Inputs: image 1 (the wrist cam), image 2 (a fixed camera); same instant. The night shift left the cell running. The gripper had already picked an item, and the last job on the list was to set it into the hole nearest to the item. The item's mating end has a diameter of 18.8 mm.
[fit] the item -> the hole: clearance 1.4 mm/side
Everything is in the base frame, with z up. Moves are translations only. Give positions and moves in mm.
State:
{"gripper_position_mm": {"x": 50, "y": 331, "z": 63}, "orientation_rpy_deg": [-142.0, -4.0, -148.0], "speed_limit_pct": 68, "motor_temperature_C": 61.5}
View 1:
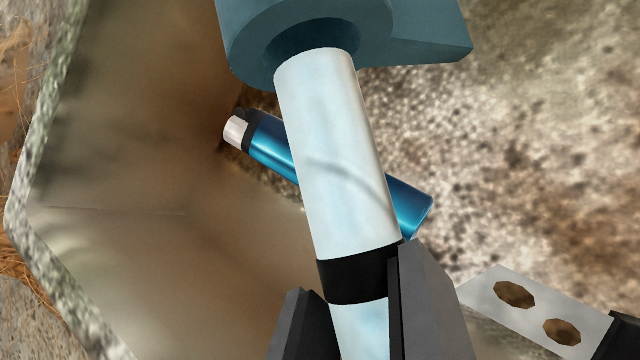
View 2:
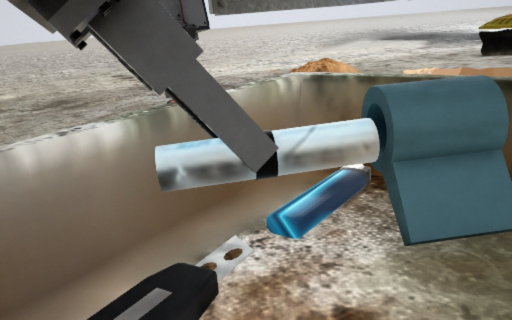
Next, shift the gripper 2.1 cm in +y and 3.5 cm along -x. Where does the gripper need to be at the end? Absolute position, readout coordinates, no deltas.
{"x": 15, "y": 352, "z": 63}
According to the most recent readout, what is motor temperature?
61.5 C
